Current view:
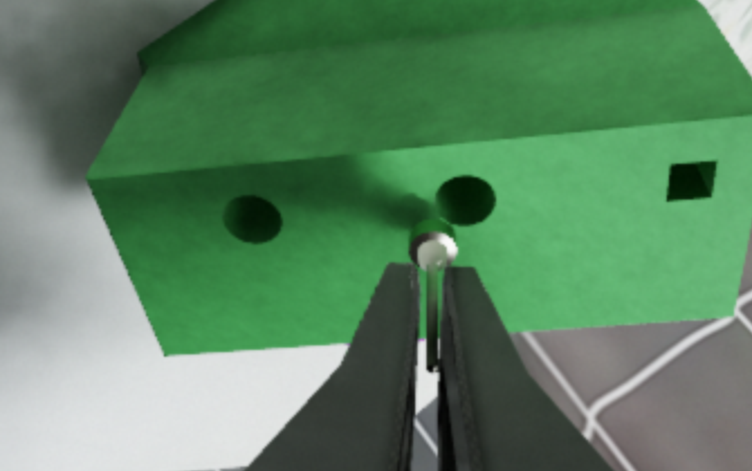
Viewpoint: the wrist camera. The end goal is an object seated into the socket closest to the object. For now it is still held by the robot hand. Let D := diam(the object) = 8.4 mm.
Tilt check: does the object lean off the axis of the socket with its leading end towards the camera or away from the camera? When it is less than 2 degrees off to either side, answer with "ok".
Away
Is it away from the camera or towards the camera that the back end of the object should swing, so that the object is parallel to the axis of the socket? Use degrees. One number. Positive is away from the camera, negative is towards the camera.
+3
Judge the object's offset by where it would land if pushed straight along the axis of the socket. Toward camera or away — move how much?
4.0 mm toward the camera.
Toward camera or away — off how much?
4.0 mm away from the camera.
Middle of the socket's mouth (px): (464, 201)
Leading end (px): (432, 238)
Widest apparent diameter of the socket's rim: 62 px
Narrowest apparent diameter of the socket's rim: 50 px
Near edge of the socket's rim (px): (464, 175)
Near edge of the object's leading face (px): (431, 218)
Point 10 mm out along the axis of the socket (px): (467, 235)
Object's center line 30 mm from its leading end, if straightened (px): (434, 359)
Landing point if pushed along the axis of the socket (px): (432, 220)
